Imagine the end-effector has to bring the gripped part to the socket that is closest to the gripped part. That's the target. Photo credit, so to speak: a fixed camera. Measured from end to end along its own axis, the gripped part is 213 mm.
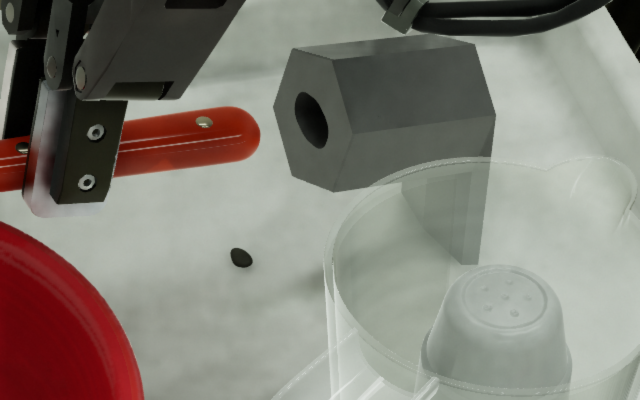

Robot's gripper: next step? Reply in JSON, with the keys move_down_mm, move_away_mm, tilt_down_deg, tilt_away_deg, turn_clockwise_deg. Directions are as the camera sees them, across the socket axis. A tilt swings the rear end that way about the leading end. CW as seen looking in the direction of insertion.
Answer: {"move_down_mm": -0.8, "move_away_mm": 3.6, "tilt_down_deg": -1, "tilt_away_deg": -7, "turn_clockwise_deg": 0}

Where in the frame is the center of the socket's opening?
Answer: (311, 120)

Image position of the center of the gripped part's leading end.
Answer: (257, 129)

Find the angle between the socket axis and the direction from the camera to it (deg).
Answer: 59°

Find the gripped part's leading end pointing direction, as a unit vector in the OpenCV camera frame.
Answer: [0.90, -0.15, 0.40]

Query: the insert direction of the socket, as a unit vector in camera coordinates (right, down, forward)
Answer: [0.85, -0.13, 0.51]

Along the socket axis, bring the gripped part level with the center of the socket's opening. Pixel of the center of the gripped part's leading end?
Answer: (318, 122)

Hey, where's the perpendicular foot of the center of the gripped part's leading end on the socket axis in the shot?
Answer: (250, 127)

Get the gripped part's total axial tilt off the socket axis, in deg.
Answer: 7°
